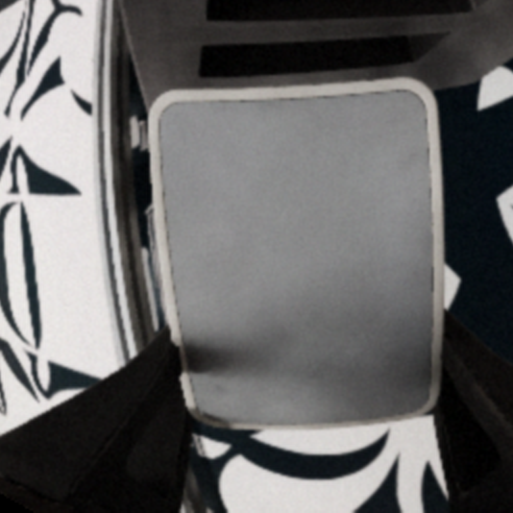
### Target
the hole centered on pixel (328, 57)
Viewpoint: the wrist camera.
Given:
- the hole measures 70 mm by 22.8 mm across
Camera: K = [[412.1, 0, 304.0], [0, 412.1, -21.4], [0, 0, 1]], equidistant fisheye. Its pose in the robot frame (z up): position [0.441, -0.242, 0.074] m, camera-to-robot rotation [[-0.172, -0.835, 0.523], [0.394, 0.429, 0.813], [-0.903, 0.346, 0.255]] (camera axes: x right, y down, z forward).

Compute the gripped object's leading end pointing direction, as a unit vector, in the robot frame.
[0.96, -0.20, -0.20]
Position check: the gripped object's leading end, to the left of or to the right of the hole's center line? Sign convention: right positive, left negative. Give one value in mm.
-11.1
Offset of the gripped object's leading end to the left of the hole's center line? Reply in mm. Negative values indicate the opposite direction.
11.1
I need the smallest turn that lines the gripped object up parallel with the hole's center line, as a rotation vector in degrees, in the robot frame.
[0, -12, 12]
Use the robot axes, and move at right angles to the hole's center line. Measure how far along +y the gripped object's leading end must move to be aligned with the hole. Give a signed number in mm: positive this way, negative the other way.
9.4
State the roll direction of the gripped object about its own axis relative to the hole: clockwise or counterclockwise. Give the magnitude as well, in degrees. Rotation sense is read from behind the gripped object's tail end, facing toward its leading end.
Counterclockwise, 18°
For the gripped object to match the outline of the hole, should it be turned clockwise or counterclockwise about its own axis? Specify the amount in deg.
Clockwise, 18°
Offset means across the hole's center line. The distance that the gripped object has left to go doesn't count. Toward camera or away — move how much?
6.1 mm away from the camera.
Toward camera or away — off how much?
6.1 mm toward the camera.
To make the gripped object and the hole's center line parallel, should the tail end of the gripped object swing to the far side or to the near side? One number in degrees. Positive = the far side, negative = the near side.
-15
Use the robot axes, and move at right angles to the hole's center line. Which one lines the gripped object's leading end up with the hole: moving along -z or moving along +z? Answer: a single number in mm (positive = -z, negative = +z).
8.5
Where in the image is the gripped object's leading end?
(291, 86)
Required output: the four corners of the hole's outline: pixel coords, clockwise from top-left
(201, 45), (451, 31), (414, 62), (198, 78)
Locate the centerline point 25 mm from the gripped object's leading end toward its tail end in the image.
(297, 182)
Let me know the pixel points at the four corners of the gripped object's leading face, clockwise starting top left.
(160, 89), (421, 74), (401, 79), (185, 91)
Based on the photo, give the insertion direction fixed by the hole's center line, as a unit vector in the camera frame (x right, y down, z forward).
[-0.17, -0.83, 0.52]
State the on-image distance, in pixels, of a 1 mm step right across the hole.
3.6
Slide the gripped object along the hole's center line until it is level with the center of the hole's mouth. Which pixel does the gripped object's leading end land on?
(286, 57)
